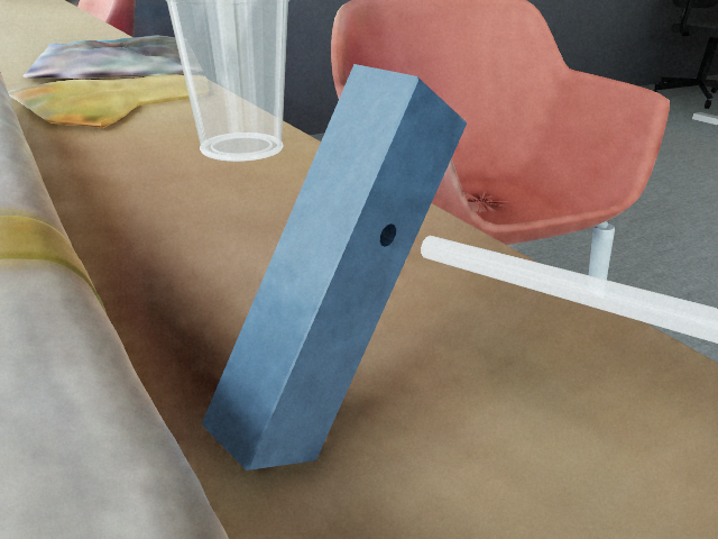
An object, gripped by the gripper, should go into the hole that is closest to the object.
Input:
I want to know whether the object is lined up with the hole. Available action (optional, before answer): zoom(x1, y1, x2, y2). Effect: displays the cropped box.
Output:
zoom(350, 160, 590, 400)
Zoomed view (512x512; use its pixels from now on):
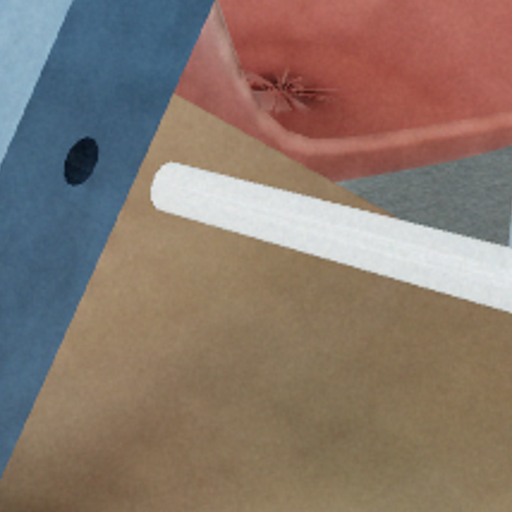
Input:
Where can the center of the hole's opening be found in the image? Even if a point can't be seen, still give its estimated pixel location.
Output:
x=81, y=161
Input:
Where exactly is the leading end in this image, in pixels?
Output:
x=167, y=186
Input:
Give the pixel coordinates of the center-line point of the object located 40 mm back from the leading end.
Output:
x=490, y=274
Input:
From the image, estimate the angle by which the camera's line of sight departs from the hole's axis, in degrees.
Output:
54°
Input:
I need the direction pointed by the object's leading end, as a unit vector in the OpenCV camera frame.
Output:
[-0.69, -0.24, 0.68]
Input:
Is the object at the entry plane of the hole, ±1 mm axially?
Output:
no
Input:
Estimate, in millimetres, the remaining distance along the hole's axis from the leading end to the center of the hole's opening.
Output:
15 mm
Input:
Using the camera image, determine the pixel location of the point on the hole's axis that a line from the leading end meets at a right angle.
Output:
x=169, y=201
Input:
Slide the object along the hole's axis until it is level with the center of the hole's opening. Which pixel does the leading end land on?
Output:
x=78, y=147
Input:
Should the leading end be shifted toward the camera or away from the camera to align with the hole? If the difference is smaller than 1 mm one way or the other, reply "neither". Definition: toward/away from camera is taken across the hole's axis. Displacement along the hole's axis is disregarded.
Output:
away
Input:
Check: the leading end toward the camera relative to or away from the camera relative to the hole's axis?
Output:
toward
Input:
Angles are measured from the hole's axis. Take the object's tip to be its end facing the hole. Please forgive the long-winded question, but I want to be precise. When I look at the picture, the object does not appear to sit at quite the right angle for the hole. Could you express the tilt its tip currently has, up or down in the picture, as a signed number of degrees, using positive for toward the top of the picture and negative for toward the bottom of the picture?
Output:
-7°
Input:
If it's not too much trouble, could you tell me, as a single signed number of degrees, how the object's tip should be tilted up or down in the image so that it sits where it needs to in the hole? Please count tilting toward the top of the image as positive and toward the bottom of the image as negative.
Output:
+7°
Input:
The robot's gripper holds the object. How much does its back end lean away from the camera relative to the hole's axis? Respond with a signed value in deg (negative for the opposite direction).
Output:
-5
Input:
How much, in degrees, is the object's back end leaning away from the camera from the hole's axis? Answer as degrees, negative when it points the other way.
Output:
-5
